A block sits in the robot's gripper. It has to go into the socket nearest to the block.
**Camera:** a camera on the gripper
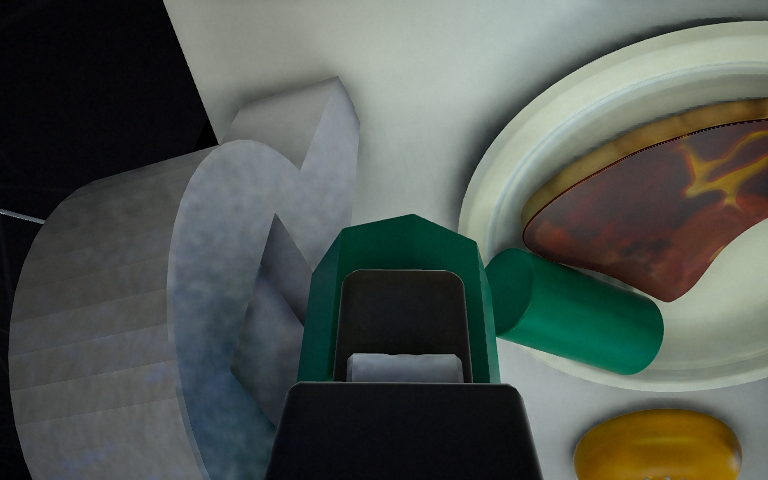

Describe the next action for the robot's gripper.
Swing the block's rear end 6 degrees to the near side, pivoting on its leading end. Shift the block 4.7 mm toward the top of the picture. Then guide it straight in.
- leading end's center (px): [314, 364]
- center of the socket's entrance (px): [298, 345]
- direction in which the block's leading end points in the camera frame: [-0.96, 0.20, 0.21]
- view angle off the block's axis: 71 degrees
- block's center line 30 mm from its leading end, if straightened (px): [450, 340]
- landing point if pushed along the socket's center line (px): [301, 366]
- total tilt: 6 degrees
